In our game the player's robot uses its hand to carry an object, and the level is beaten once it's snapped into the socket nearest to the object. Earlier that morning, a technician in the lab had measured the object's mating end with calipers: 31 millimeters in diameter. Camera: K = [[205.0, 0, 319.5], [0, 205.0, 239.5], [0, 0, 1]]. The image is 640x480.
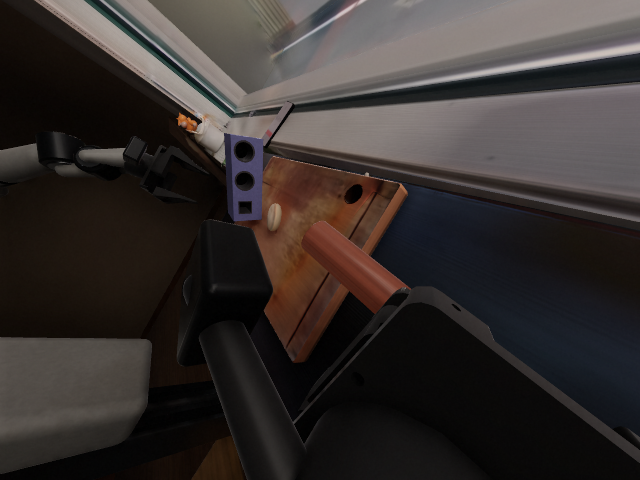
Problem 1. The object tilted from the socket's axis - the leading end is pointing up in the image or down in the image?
Up
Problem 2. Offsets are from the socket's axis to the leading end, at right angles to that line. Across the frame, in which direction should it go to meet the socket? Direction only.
right
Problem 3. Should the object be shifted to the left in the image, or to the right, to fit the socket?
It should be shifted to the right.
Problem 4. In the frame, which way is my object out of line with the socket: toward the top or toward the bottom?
top
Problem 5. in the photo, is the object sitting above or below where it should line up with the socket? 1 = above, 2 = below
1
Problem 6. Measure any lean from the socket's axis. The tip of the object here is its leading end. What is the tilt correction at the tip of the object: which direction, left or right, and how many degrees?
Right, 15°
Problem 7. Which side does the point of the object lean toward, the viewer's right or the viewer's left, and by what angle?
The viewer's left, 15°
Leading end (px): (313, 234)
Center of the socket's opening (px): (244, 181)
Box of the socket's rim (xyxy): [236, 172, 253, 189]
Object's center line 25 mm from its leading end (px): (334, 251)
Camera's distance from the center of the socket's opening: 44.0 cm
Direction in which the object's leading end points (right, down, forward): [-0.71, -0.60, 0.38]
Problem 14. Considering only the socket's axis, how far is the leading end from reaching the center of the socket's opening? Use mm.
Hard to tell at this size: about 267 to 312 mm. A closer look would settle it.
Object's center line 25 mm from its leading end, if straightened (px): (329, 247)
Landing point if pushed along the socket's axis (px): (237, 174)
